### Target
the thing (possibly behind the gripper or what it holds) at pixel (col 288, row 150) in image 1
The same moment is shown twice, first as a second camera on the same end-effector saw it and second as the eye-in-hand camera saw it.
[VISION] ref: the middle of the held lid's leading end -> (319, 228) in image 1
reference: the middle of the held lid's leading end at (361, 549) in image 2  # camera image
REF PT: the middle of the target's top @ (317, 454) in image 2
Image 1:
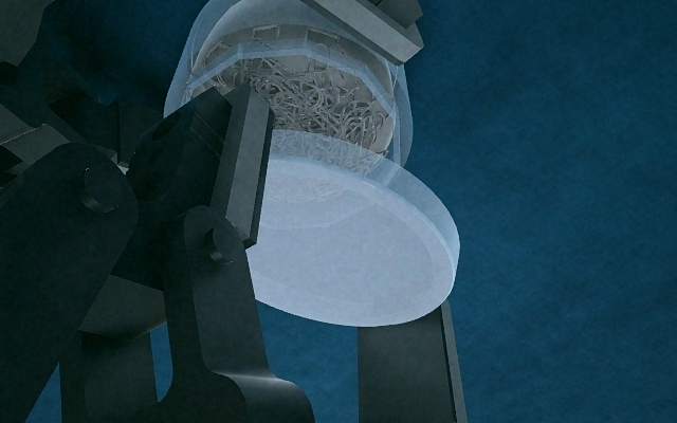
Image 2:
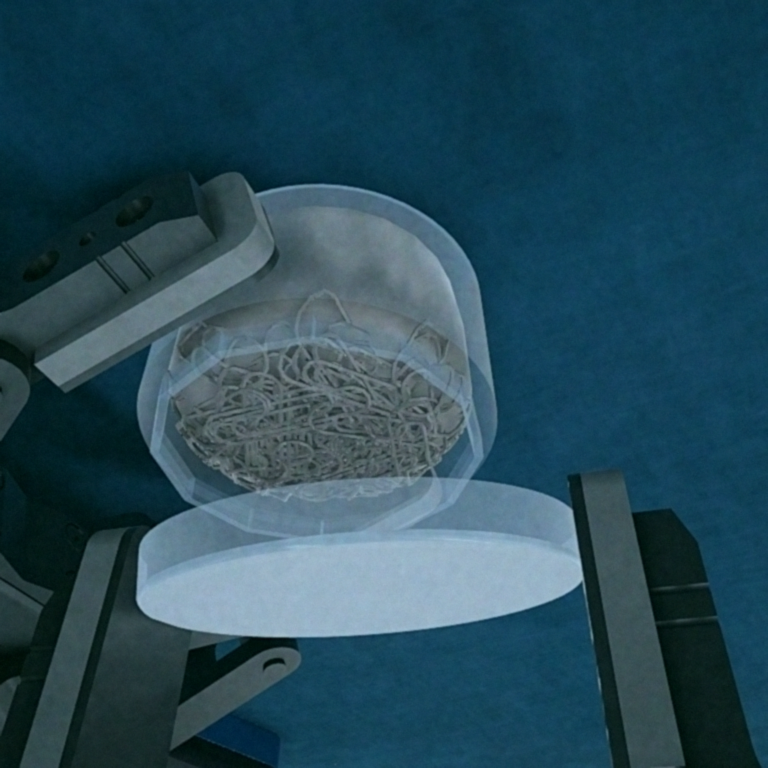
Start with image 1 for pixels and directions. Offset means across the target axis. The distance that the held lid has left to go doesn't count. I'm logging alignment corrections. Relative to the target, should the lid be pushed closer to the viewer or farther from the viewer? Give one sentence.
It should be pushed closer to the viewer.
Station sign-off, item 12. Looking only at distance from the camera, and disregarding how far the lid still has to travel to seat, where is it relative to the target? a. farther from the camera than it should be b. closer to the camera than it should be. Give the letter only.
a
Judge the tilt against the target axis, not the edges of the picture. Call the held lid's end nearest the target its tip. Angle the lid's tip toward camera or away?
away
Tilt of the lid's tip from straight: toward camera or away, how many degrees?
Toward, 11°
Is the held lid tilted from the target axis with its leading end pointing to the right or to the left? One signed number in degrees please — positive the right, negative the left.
13
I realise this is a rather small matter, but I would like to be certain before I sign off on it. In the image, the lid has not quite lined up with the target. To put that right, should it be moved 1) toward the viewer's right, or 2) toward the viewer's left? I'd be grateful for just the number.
2
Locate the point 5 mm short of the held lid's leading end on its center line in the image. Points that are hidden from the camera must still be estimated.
(313, 247)
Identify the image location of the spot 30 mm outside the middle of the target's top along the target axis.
(279, 244)
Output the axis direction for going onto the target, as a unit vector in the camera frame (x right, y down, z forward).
[0.00, -0.69, 0.72]
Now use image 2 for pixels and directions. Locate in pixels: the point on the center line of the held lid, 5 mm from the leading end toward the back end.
(363, 584)
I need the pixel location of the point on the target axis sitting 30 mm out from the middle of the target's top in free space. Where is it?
(306, 627)
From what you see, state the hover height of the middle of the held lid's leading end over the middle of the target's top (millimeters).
20.8 mm
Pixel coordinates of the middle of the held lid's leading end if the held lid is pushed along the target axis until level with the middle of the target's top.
(363, 433)
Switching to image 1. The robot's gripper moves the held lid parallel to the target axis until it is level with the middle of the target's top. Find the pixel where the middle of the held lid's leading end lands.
(321, 166)
